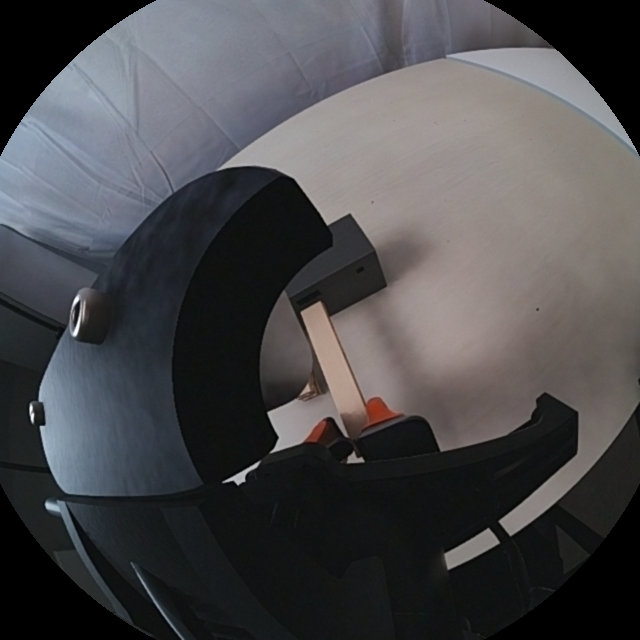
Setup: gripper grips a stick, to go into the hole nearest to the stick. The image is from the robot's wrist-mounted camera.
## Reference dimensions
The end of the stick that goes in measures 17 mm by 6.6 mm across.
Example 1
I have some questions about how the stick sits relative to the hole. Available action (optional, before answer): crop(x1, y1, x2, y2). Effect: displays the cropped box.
crop(250, 240, 380, 370)
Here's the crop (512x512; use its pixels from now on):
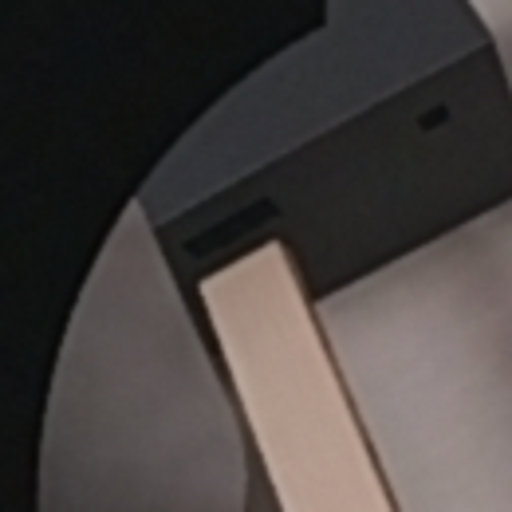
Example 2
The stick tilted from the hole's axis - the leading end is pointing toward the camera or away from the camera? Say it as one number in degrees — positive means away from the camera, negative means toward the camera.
-1
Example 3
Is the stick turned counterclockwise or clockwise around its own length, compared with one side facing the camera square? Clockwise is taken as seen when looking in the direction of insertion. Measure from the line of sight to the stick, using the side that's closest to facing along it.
Counterclockwise
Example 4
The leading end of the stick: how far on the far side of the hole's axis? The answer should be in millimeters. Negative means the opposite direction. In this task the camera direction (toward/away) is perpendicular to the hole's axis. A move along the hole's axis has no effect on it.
+0.2
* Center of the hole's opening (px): (232, 229)
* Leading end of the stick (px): (244, 265)
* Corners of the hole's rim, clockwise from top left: (178, 244), (267, 195), (284, 213), (199, 261)
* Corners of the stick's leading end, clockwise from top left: (197, 282), (277, 237), (290, 249), (213, 292)
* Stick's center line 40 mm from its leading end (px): (322, 461)
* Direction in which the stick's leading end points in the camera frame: [-0.34, -0.84, 0.43]
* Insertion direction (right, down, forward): [-0.34, -0.83, 0.44]
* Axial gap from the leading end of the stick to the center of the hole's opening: 8.2 mm
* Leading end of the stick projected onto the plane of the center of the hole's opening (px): (230, 230)
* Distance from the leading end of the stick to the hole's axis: 0.5 mm
